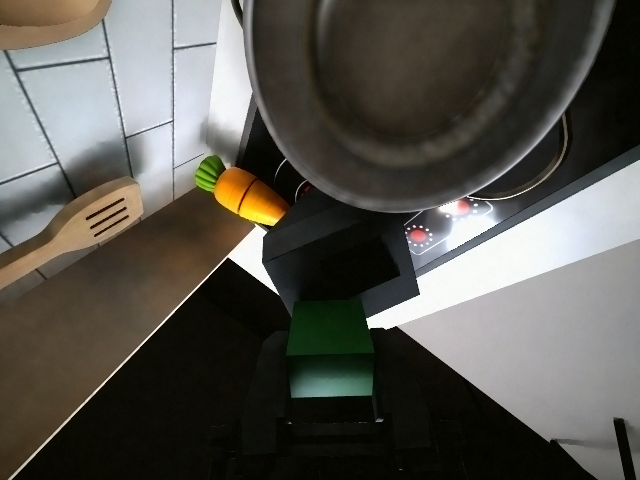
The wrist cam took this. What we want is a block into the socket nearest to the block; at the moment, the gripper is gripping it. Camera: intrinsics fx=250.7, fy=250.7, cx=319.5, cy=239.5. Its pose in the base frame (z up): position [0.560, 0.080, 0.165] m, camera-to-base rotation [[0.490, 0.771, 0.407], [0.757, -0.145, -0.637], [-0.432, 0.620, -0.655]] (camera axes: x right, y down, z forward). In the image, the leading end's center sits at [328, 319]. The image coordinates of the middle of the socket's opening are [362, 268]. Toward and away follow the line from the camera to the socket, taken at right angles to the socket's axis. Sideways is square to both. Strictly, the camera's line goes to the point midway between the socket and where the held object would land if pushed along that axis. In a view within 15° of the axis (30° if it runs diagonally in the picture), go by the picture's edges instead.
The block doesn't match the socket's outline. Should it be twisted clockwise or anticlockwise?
anticlockwise
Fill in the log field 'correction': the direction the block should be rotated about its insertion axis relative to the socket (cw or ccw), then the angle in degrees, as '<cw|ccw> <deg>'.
ccw 18
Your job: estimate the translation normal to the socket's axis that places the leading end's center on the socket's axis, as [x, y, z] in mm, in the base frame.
[-12.2, 23.4, -21.6]
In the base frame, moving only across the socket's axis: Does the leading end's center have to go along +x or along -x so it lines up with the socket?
-x
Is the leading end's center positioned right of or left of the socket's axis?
Left
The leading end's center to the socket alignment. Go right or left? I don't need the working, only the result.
Right
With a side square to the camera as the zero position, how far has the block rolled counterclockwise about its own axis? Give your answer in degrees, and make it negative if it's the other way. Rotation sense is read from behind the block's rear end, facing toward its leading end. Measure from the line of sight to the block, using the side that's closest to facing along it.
-1
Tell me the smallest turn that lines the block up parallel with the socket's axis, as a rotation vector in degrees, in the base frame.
[-10, 3, -3]
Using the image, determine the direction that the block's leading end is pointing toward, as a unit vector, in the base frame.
[0.07, -0.53, -0.84]
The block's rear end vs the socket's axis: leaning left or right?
Left
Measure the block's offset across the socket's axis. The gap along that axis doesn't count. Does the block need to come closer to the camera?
Yes.
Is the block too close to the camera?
No.
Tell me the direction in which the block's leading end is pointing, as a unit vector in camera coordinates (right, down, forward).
[0.00, -0.39, 0.92]
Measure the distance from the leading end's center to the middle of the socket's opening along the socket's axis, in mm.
7 mm
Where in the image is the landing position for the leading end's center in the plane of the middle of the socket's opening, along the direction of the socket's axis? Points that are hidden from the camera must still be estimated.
[325, 311]
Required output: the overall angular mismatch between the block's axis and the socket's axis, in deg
11°
